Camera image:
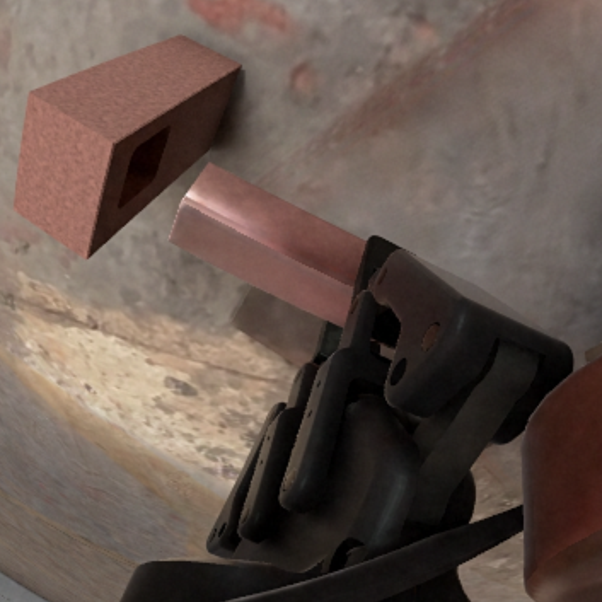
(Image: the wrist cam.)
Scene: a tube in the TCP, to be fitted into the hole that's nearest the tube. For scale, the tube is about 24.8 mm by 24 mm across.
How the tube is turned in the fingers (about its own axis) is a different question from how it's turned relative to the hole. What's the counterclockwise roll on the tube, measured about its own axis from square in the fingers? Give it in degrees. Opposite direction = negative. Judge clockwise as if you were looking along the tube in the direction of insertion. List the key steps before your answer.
Across its leading end, its midline runs from (173, 223) to (202, 181)
Square in the fingers, that would run from (175, 219) to (201, 185)
So it's rolled about 11° counterclockwise
Final answer: 11

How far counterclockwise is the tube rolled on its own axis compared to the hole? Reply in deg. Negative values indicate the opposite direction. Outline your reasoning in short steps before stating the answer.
Across its leading end, its midline runs from (173, 223) to (202, 181)
Matched to the hole, that would run from (175, 219) to (201, 185)
So it's rolled about 11° counterclockwise
Final answer: 11

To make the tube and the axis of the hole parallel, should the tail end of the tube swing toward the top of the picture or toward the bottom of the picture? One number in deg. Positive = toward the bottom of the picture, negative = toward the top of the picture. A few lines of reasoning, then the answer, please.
Leading end at (188, 201)
50 mm back along its center line: (315, 265)
If it were straight, that would be at (315, 268)
The difference has a component of 2.3 px toward the top of the picture
At about 2.84 px/mm, that's 2.3 / 2.84 = 0.8 mm
Its tail end leans asin(0.8 / 50) = 1° that way, so its leading end points toward the bottom of the picture
Final answer: 1
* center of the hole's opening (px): (144, 166)
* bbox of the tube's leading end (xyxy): [166, 158, 211, 244]
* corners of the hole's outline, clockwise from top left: (133, 149), (172, 122), (154, 180), (116, 212)
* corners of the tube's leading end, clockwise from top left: (211, 158), (195, 201), (166, 244), (180, 201)
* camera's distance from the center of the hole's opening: 18.5 cm
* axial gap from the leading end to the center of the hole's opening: 19.2 mm
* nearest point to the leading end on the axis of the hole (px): (190, 192)
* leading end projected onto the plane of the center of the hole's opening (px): (143, 175)
